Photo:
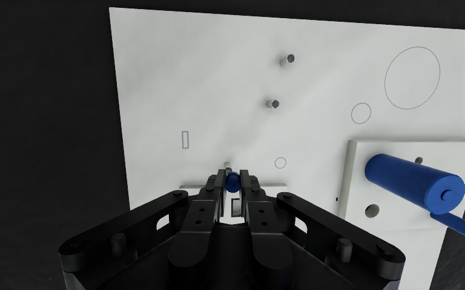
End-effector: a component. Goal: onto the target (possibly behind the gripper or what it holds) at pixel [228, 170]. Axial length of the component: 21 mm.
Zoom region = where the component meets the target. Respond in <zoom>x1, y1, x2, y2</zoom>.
<zoom>170, 140, 270, 240</zoom>
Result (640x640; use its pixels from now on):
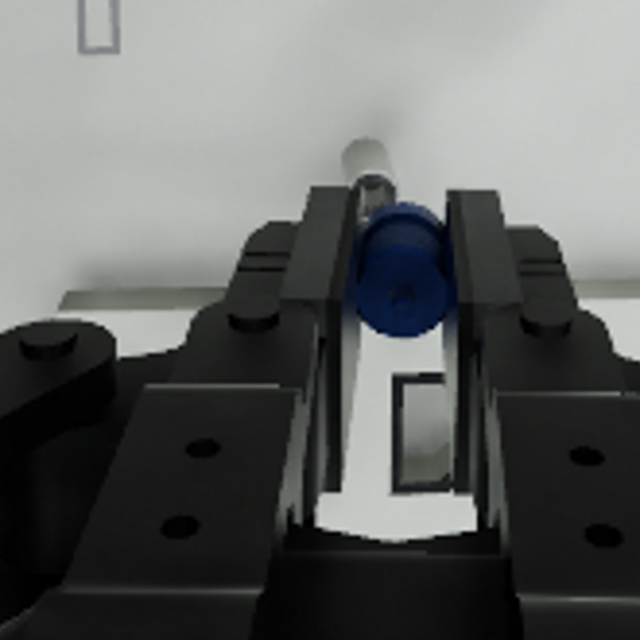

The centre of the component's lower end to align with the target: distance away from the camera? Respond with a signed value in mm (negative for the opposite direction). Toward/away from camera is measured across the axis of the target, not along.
-0.9

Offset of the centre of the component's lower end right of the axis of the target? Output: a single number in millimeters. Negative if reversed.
2.7

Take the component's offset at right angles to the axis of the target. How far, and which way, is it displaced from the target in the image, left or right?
2.7 mm right

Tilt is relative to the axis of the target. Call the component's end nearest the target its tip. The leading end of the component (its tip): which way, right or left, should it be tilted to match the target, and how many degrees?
Left, 6.1°

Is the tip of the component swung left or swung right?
It's swung right.

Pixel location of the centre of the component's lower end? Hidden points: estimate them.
(403,244)

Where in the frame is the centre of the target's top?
(373,195)

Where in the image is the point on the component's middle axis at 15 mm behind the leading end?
(402,291)

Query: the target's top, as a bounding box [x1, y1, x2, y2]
[346, 170, 399, 221]

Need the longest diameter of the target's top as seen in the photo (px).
54 px

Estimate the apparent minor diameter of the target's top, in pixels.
50 px

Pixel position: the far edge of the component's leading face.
(413,285)

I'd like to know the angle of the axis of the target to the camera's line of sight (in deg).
20.4°

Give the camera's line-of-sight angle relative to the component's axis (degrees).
22.5°

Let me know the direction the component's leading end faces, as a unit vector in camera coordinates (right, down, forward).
[0.01, -0.22, 0.98]

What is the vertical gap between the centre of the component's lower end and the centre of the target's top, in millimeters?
18.4 mm

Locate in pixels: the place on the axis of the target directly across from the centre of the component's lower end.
(383,242)

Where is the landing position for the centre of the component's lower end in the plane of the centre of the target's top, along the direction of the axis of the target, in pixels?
(391,197)
